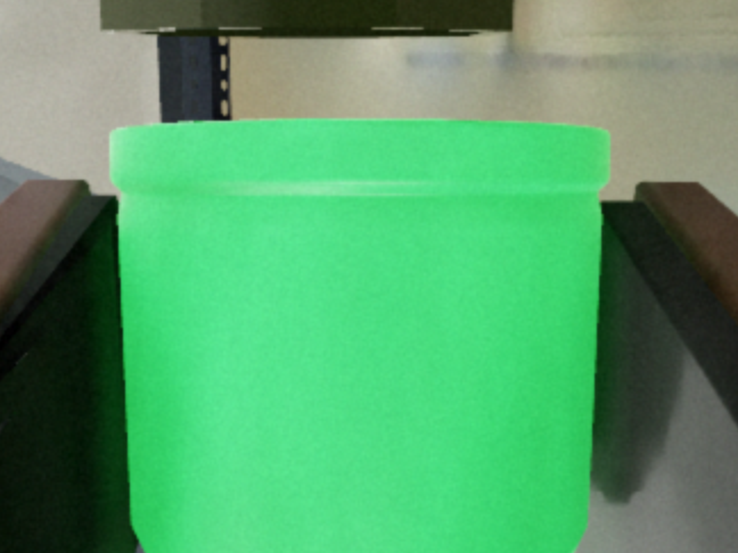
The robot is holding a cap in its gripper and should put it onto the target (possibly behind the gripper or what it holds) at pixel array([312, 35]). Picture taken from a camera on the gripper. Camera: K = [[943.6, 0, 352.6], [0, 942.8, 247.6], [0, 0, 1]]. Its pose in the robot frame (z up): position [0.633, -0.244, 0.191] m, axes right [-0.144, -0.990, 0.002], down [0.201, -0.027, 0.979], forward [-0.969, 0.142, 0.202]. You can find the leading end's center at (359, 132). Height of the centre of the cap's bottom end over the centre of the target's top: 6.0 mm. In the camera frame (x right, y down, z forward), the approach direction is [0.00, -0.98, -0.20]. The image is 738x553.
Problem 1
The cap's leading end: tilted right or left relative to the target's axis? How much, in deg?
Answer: 0°
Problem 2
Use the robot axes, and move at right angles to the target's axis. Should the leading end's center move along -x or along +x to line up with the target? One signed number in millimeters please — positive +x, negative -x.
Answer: 0.2
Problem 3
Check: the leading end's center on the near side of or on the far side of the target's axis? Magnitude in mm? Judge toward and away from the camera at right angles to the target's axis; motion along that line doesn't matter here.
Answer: Unclear from this view: somewhere between 4.0 mm to the near side and 15.0 mm to the far side. A closer look or another angle would help.
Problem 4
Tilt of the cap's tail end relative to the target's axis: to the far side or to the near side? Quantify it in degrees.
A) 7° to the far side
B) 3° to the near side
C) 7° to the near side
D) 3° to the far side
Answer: C
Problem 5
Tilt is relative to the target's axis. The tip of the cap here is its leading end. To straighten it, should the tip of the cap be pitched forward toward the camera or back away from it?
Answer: The tip should be pitched forward toward the camera.
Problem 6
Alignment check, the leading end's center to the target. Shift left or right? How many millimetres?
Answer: left, 2.9 mm
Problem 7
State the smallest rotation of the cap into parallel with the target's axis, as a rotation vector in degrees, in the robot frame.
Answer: [-1, -7, 0]
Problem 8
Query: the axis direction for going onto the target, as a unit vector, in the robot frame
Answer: [0.00, 0.00, -1.00]
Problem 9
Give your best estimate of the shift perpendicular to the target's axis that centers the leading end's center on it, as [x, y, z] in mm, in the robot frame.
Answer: [0.2, 2.9, 0.0]
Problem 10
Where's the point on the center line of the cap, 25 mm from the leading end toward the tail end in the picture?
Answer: (359, 523)
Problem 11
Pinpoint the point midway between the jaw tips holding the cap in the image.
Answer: (361, 360)
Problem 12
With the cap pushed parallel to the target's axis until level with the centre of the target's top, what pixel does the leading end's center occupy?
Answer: (359, 34)
